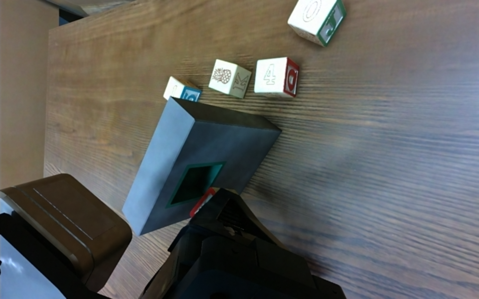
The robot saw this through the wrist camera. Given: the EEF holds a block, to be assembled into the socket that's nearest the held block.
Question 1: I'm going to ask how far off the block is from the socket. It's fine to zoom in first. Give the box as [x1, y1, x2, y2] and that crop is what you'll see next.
[140, 130, 240, 230]
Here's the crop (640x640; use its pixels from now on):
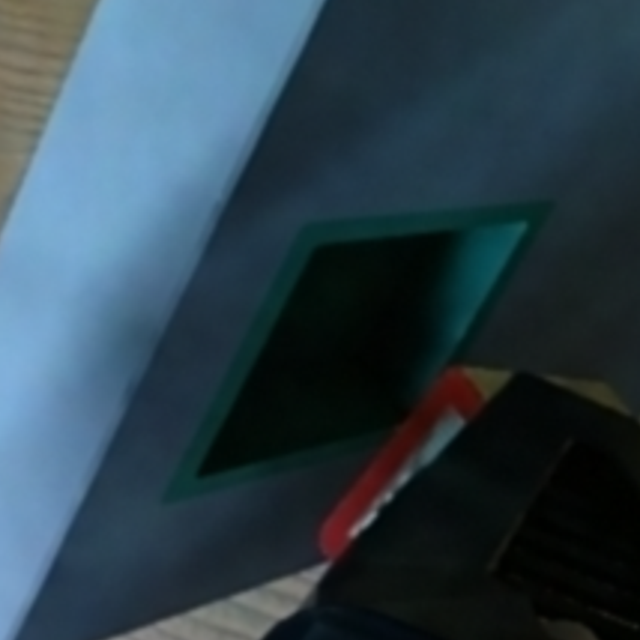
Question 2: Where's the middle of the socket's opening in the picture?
[369, 344]
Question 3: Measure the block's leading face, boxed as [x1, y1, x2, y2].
[313, 358, 602, 534]
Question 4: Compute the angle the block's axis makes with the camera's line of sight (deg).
62°
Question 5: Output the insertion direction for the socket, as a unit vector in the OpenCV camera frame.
[-0.66, -0.60, 0.45]
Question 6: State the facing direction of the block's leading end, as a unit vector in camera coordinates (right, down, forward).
[-0.57, -0.61, 0.56]
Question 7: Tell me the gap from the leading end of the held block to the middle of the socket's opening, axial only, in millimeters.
12.1 mm
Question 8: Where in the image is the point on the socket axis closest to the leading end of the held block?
[428, 412]
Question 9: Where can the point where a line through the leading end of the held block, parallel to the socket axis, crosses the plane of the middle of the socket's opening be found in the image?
[409, 387]
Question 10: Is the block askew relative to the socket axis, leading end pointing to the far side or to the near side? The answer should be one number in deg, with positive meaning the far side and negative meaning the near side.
+6
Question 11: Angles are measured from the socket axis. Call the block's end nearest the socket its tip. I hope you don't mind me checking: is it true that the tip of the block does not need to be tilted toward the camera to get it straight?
No
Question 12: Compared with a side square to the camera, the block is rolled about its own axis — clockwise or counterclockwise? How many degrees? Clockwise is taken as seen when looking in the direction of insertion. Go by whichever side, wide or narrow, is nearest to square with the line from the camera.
counterclockwise, 31°
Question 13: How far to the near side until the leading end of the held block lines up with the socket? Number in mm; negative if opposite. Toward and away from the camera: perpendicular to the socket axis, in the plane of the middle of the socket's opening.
+16.5
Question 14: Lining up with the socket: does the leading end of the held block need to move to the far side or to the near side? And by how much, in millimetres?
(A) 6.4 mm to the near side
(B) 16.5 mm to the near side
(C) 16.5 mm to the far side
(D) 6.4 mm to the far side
B
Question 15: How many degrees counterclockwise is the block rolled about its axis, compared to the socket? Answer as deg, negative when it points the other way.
-10
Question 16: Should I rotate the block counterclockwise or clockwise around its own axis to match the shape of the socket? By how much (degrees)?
counterclockwise, 10°
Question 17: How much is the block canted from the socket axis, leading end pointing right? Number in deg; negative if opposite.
+6
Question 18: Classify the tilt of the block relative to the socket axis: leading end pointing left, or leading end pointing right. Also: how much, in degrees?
right, 6°
